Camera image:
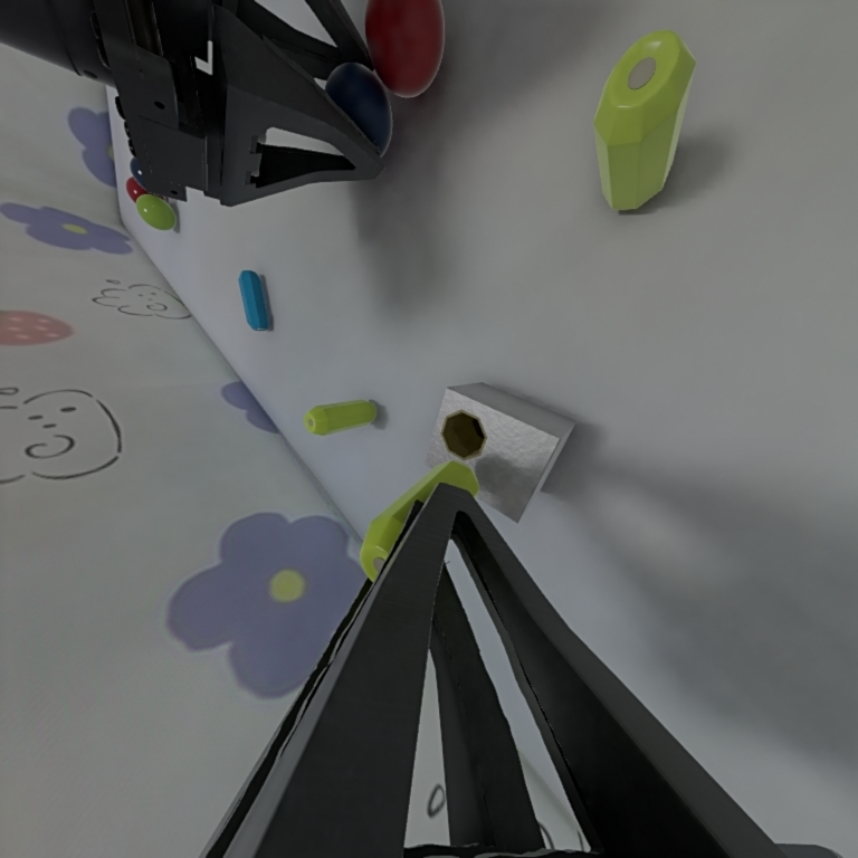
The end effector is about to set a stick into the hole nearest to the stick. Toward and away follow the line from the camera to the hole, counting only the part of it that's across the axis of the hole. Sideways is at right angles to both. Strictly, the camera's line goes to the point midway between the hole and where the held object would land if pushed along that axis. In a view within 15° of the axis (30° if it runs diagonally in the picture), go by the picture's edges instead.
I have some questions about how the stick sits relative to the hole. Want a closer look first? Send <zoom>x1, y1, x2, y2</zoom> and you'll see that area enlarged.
<zoom>320, 360, 560, 600</zoom>
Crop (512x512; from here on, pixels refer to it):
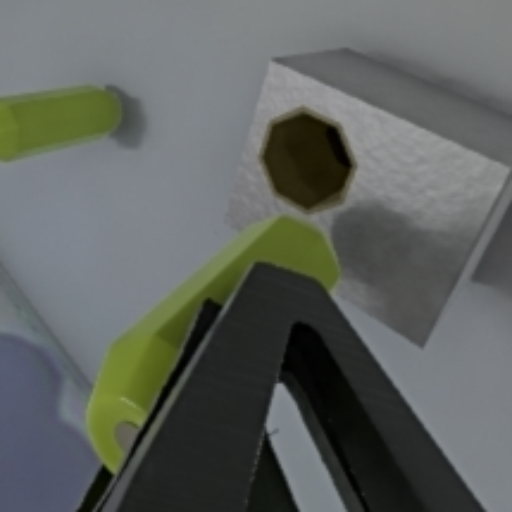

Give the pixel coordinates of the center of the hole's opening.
(305, 161)

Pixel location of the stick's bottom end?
(302, 250)

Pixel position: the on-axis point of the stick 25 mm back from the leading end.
(240, 319)

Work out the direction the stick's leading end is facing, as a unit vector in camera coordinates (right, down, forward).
[0.48, -0.28, 0.83]

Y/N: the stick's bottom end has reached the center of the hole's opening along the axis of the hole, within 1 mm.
no

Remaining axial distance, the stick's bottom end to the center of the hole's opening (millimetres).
16 mm

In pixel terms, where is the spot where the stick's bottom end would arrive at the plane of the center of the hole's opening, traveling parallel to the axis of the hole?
(337, 225)

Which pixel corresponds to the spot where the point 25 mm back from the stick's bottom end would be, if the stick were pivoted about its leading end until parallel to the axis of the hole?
(224, 304)

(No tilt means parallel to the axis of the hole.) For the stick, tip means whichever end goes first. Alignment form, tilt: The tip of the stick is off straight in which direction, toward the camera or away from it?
The tip is off straight by 2.8° away from the camera.

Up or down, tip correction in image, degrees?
Down 7.1°

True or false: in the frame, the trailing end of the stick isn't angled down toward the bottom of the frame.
False

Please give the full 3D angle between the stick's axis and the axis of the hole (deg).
7.6 deg

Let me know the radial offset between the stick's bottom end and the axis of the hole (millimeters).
15 mm
